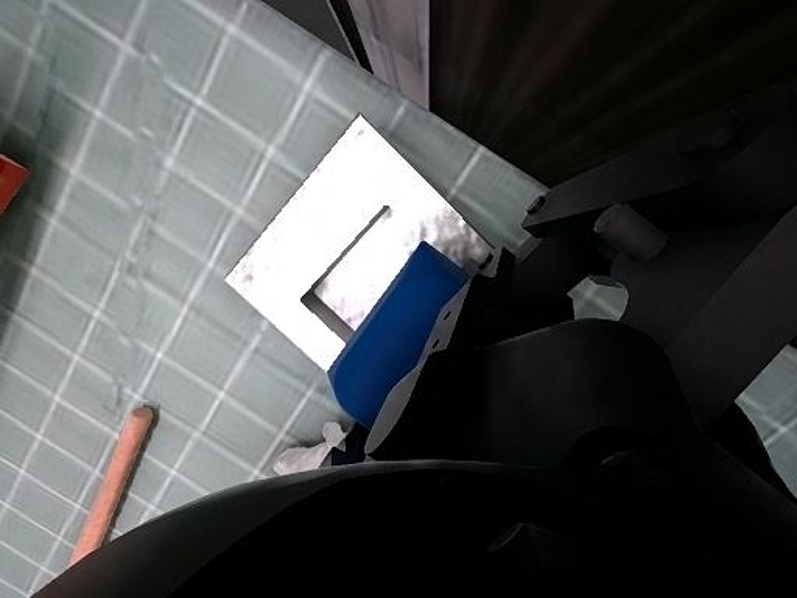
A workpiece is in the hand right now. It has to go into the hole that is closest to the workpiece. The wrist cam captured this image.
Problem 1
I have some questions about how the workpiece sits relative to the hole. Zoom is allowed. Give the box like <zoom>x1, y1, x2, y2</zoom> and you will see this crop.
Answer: <zoom>230, 118, 710, 598</zoom>
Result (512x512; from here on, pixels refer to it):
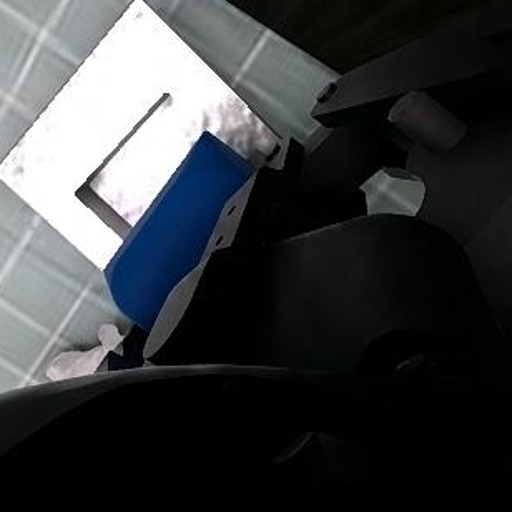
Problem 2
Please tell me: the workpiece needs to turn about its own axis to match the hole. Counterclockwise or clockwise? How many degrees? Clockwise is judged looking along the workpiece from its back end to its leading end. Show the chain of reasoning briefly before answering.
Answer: Across its leading end, its midline runs from (162, 186) to (274, 268)
Matched to the hole, that would run from (168, 179) to (268, 274)
So it's rolled about 8° counterclockwise
Answer: Clockwise, 8°
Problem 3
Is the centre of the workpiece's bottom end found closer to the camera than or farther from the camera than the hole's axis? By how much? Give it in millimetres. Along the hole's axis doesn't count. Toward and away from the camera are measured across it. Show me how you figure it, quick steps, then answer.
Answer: Leading end at (219, 228), hole at (169, 193)
Gap along the axis ≈ 5.5 mm
Pushed straight in, it lands at (219, 224)
Its miss has a component of 21.1 px farther from the camera
Scale that way ≈ 2.06 px/mm
Offset = 21.1 / 2.06 = 10.2 mm
Answer: Farther, 10.2 mm
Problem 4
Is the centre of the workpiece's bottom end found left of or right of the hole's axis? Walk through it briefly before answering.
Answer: Leading end at (219, 228), hole at (169, 193)
Gap along the axis ≈ 5.5 mm
Pushed straight in, it lands at (219, 224)
Its miss has a component of 54.3 px right
Scale that way ≈ 2.14 px/mm
Offset = 54.3 / 2.14 = 25.4 mm
Answer: Right
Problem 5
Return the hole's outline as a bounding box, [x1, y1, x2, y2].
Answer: [72, 90, 271, 286]
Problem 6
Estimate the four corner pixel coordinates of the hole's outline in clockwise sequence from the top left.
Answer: (166, 90), (271, 193), (172, 286), (72, 194)
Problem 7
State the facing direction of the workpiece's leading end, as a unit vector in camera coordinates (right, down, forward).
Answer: [0.09, -0.21, 0.97]
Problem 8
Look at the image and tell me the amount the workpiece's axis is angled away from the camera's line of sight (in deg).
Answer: 18°
